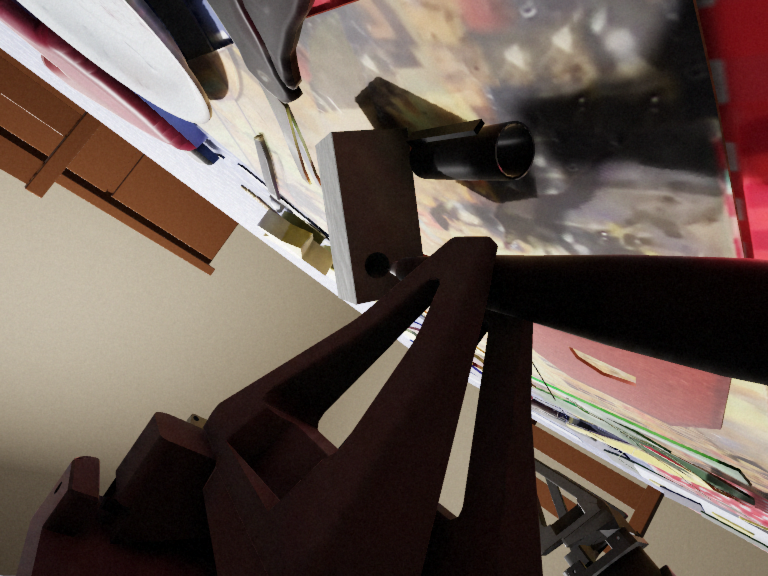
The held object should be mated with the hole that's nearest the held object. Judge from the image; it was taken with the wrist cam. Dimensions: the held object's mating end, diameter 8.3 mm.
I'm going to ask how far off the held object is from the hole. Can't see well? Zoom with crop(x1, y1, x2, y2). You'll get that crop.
crop(340, 210, 440, 310)
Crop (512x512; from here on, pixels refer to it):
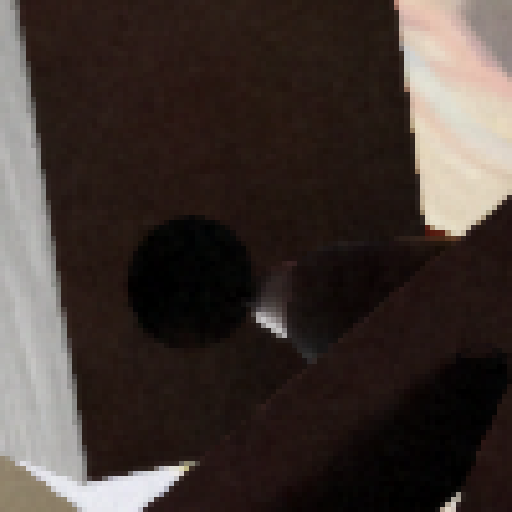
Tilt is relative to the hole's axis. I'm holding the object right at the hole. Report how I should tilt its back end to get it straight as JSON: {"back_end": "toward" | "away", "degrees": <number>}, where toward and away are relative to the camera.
{"back_end": "toward", "degrees": 7}
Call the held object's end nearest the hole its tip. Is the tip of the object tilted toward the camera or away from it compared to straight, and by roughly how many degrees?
Toward the camera, 7°
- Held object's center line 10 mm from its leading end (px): (321, 302)
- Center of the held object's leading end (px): (244, 291)
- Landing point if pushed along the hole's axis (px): (231, 290)
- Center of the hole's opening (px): (191, 283)
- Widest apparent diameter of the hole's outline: 135 px
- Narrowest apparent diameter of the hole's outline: 125 px
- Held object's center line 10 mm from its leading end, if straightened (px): (304, 298)
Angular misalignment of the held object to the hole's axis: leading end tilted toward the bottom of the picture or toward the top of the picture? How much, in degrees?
1° up
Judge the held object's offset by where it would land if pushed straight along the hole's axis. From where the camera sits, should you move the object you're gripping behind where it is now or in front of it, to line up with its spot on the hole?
In front
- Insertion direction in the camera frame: [-0.37, -0.09, 0.92]
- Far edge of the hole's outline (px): (253, 291)
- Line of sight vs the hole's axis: 21°
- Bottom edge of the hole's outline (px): (183, 351)
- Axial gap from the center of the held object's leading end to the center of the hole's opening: 2 mm
